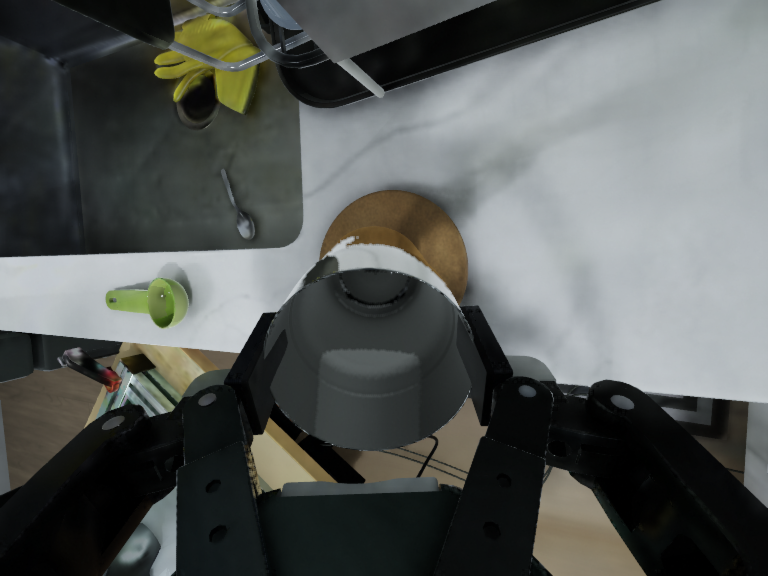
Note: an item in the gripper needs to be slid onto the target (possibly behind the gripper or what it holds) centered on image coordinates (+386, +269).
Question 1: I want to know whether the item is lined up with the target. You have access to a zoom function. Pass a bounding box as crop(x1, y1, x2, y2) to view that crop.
crop(140, 100, 560, 520)
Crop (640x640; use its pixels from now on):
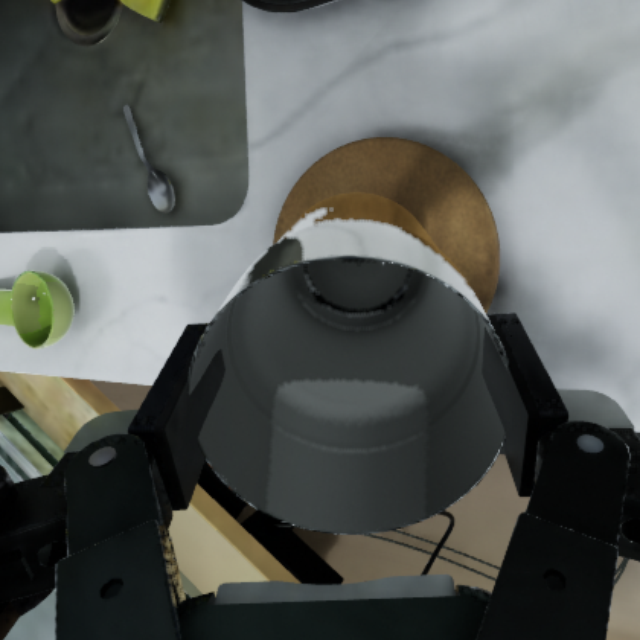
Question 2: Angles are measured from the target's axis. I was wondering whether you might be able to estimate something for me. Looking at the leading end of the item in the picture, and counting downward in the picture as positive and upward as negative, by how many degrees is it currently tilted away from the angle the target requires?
-18.2°
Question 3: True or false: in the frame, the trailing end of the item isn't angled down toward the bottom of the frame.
False
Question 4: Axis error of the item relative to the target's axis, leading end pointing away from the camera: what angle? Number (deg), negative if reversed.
19.4
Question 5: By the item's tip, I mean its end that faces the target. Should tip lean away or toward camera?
toward
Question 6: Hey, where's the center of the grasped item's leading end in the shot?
[357, 261]
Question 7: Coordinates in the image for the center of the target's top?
[375, 258]
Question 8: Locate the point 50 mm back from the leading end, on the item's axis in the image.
[355, 315]
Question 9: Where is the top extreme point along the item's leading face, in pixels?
[351, 199]
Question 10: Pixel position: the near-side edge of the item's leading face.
[419, 249]
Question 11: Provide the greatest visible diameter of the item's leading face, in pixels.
124 px
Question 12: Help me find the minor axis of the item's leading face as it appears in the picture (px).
117 px
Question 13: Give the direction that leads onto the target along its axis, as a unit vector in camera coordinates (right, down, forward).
[0.35, -0.08, 0.93]
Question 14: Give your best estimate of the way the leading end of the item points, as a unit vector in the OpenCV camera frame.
[-0.01, -0.36, 0.93]
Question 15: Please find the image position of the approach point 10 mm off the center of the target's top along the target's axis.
[366, 259]
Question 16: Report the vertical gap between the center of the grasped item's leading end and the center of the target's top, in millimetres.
18.6 mm
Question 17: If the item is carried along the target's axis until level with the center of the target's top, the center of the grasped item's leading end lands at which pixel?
[374, 259]
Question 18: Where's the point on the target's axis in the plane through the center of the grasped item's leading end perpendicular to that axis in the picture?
[358, 260]
